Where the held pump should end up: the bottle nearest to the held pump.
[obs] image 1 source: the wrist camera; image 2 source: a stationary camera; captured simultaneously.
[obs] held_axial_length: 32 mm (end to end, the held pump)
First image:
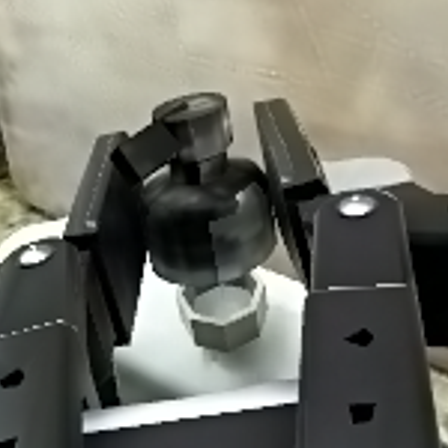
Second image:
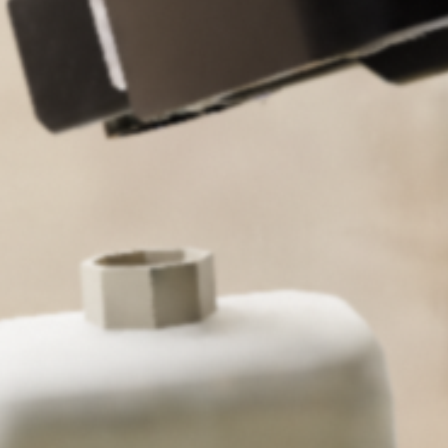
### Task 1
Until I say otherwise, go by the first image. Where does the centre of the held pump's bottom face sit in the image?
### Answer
[213, 251]
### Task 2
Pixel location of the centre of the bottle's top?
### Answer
[219, 288]
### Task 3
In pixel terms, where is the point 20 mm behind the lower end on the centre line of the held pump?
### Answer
[197, 157]
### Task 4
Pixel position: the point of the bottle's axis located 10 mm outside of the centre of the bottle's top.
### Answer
[213, 256]
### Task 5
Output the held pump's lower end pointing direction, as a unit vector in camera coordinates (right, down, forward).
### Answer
[0.17, 0.95, 0.27]
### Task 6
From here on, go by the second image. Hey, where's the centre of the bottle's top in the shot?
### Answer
[146, 258]
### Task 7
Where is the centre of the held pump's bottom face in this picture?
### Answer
[184, 120]
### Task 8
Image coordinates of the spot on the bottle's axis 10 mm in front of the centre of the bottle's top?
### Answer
[141, 191]
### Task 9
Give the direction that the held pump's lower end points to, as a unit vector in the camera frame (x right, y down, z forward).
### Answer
[0.27, 0.96, -0.05]
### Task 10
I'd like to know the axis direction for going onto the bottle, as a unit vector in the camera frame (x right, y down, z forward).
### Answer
[0.07, 0.99, 0.14]
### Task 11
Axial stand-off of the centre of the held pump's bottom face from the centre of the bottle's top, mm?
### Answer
20.5 mm
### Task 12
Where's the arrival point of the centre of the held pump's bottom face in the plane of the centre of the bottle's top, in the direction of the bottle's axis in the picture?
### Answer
[194, 260]
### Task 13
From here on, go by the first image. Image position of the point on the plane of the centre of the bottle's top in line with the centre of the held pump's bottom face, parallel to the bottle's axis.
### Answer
[227, 320]
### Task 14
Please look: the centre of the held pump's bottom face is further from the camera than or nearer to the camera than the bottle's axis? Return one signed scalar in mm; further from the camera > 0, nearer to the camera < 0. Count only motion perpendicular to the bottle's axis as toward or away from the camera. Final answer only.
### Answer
-8.9
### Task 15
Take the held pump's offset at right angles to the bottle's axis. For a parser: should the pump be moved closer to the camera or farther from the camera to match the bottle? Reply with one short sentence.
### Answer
It should be moved farther from the camera.
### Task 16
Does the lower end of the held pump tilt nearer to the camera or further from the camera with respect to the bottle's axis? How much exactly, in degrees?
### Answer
16° nearer
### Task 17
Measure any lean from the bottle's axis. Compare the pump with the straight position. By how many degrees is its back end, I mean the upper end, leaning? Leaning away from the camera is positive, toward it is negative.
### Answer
+16°
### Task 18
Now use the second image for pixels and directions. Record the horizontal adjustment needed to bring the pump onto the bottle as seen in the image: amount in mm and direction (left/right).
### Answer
7.1 mm left
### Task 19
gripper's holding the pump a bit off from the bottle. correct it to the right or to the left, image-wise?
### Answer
to the left
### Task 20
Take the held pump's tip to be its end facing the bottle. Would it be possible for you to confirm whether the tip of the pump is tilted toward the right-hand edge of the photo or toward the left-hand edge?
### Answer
It is tilted toward the right-hand edge.
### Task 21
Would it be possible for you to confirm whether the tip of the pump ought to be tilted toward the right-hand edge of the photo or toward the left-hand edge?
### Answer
It ought to be tilted toward the left-hand edge.
